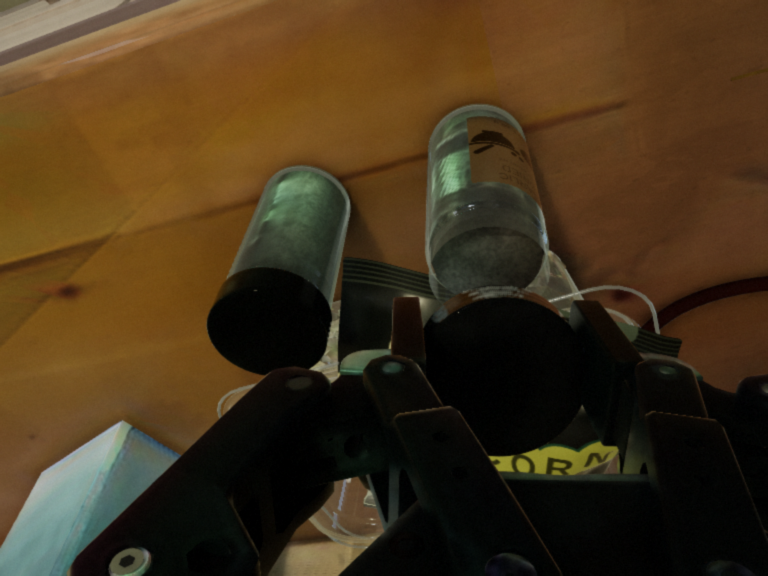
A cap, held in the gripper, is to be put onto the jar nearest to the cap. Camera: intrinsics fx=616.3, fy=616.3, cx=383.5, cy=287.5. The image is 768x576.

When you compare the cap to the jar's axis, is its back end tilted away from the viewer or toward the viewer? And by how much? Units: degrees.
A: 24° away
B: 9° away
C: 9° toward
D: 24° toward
D
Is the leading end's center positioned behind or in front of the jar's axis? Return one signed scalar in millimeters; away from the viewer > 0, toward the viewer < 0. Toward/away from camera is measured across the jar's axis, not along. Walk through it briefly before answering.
Leading end at (495, 361), jar at (487, 260)
Gap along the axis ≈ 47.8 mm
Pushed straight on, it lands at (485, 257)
Its miss has a component of 3.5 px toward the viewer
Scale that way ≈ 2.35 px/mm
Offset = 3.5 / 2.35 = 1.5 mm
=> -1.5
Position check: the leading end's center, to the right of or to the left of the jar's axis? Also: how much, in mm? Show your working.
Leading end at (495, 361), jar at (487, 260)
Gap along the axis ≈ 47.8 mm
Pushed straight on, it lands at (485, 257)
Its miss has a component of 1.5 px to the left
Scale that way ≈ 3.01 px/mm
Offset = 1.5 / 3.01 = 0.5 mm
=> Left, 0.5 mm
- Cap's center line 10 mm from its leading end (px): (499, 376)
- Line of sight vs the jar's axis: 38°
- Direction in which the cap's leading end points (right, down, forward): [0.05, -0.27, 0.96]
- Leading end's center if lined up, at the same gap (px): (497, 365)
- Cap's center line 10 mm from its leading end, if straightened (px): (497, 389)
